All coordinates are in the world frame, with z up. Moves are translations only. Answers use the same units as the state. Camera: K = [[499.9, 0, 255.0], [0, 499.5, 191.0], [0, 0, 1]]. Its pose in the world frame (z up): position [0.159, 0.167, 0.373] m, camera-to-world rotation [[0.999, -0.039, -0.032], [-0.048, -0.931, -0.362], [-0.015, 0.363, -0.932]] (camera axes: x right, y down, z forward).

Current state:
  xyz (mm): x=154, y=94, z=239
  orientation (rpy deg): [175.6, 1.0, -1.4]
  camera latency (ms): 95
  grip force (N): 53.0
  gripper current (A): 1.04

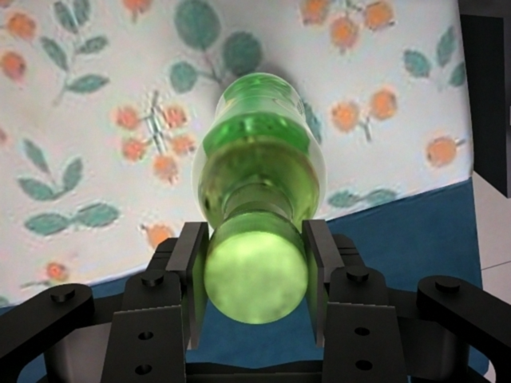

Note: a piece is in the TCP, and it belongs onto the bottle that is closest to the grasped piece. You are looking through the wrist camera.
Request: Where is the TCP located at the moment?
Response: x=154, y=94, z=239
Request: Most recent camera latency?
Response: 95 ms
